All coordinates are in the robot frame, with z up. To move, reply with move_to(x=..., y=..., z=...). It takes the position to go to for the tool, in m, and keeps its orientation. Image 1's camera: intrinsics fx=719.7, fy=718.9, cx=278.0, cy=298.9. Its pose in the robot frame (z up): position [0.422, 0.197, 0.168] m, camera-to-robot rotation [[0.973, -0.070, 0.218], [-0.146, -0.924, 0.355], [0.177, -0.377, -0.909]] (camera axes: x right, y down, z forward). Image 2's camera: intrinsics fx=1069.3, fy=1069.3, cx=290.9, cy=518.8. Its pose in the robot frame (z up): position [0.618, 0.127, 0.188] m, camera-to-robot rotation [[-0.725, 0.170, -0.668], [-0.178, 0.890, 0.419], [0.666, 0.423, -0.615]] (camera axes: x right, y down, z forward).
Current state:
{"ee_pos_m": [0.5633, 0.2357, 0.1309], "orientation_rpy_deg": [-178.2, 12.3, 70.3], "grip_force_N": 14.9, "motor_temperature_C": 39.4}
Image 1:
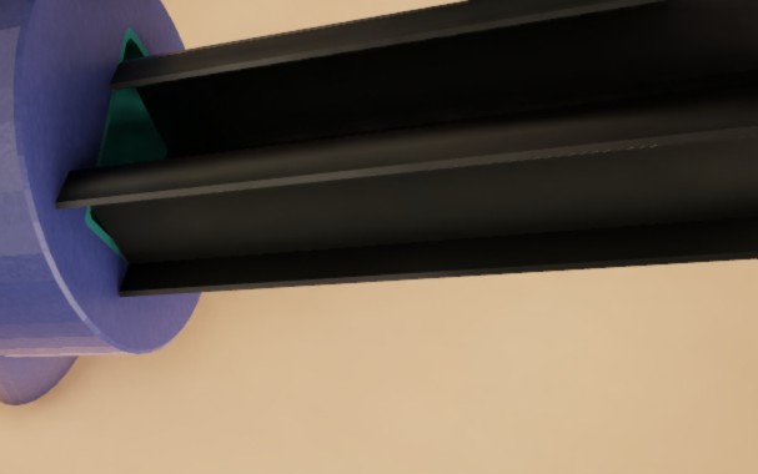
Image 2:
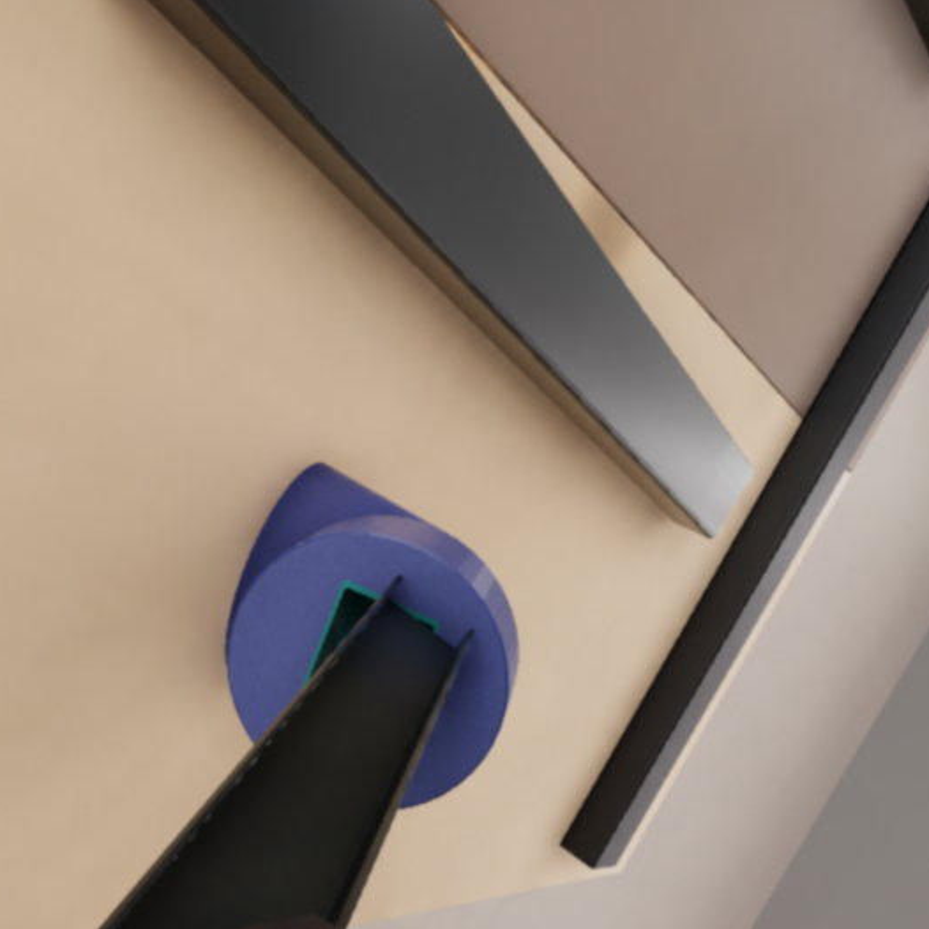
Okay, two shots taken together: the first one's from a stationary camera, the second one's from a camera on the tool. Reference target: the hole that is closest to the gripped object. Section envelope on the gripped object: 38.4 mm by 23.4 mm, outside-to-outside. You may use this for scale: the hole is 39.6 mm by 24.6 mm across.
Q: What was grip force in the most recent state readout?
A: 14.9 N
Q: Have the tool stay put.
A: move_to(x=0.5633, y=0.2357, z=0.1309)
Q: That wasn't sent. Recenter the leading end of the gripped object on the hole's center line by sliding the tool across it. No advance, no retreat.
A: move_to(x=0.5677, y=0.2425, z=0.1255)
